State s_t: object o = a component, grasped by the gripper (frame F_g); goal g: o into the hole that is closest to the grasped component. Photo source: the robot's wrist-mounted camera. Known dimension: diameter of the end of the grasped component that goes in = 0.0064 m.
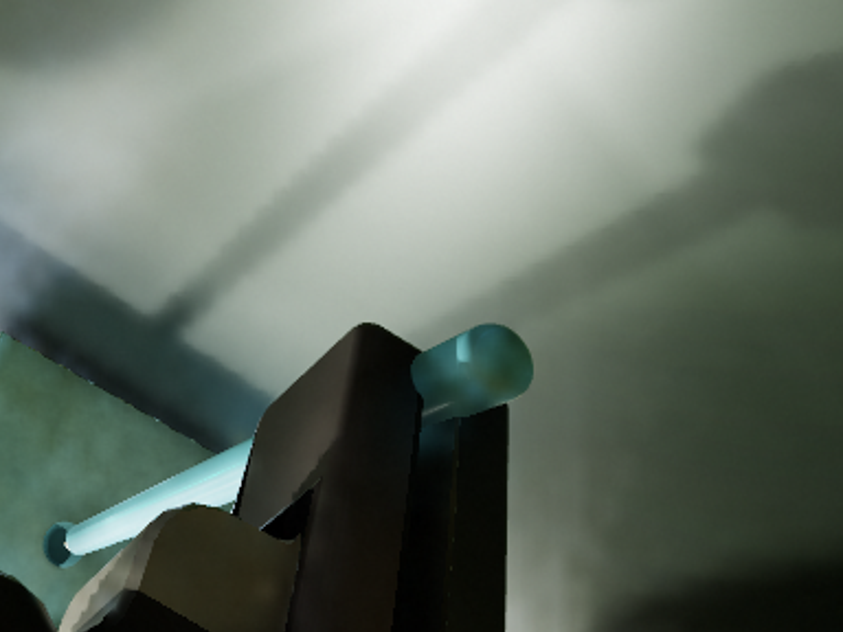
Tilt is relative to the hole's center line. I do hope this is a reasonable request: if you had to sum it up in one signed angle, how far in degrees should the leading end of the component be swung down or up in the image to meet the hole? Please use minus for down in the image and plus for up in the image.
+3.2°
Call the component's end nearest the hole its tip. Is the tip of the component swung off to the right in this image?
Yes.
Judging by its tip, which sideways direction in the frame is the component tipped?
Right
